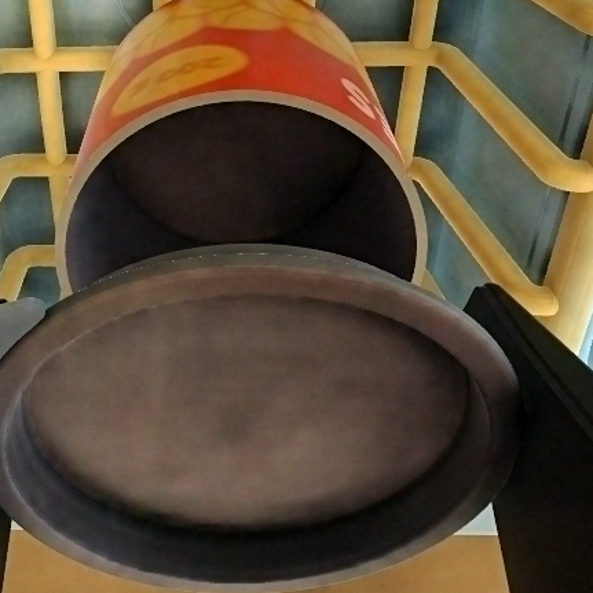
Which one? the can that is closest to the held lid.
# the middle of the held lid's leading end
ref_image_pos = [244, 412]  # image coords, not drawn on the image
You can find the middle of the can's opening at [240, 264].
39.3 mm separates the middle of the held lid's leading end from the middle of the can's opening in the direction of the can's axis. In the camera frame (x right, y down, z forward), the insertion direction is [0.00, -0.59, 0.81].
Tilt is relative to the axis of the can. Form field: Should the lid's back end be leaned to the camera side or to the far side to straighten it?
The back end should be leaned 8° to the camera side.
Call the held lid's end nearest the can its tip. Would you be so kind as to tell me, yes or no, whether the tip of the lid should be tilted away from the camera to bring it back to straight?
Yes
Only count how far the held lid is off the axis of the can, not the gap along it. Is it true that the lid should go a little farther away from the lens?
Yes
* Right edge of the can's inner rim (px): [417, 255]
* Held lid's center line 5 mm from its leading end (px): [246, 443]
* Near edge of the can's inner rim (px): [231, 97]
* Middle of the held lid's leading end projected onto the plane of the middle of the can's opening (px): [236, 250]
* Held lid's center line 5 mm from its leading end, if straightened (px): [245, 440]
